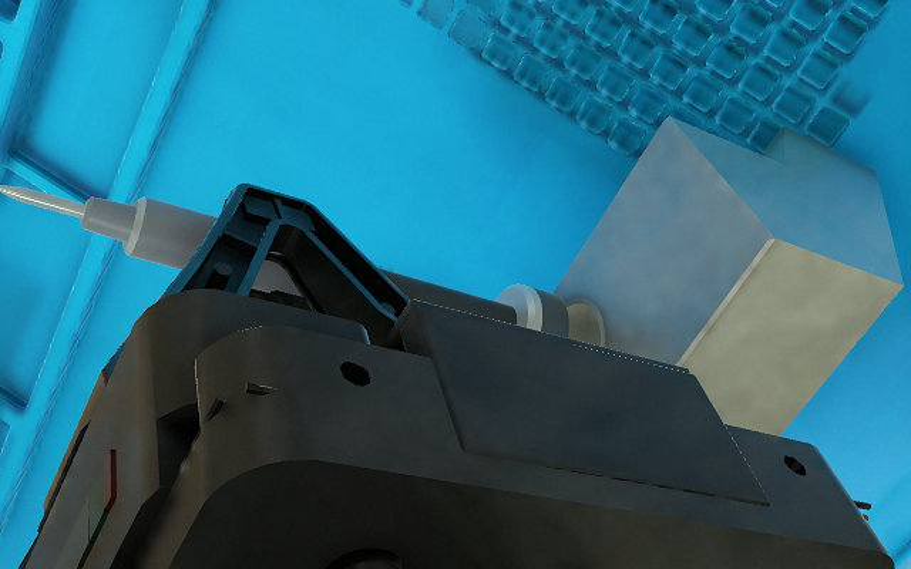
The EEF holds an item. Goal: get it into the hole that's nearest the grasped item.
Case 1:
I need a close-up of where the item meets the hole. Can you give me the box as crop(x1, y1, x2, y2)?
crop(460, 250, 660, 450)
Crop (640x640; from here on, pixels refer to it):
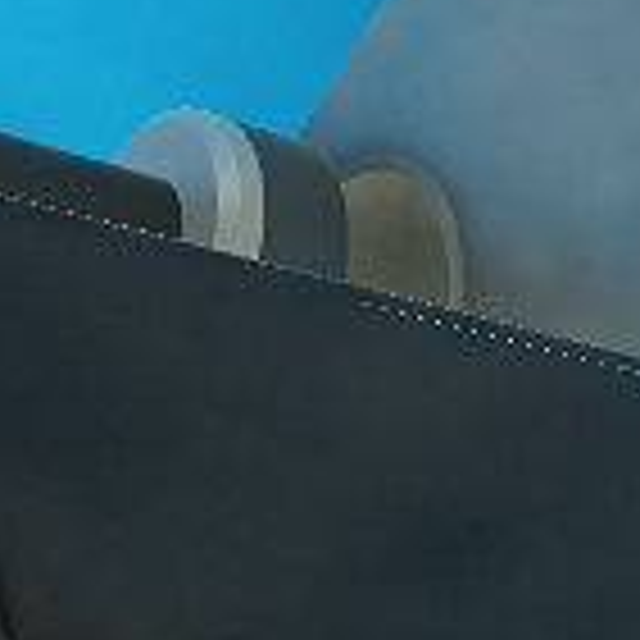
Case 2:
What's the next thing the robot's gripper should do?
Move the item 1.4 mm toward the bottom of the picture and 6.9 mm toward the viewer. Then push it straight in.
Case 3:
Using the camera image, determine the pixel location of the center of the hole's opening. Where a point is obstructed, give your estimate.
(347, 330)
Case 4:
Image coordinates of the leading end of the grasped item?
(270, 284)
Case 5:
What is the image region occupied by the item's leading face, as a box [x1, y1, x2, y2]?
[189, 141, 357, 429]
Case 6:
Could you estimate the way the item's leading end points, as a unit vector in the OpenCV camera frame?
[0.86, 0.25, 0.45]
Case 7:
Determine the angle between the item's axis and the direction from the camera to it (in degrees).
58
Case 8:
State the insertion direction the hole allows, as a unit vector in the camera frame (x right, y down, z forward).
[0.85, 0.25, 0.46]
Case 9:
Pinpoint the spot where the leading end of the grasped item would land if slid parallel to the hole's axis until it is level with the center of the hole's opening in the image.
(290, 289)
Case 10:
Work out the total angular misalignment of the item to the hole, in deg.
1
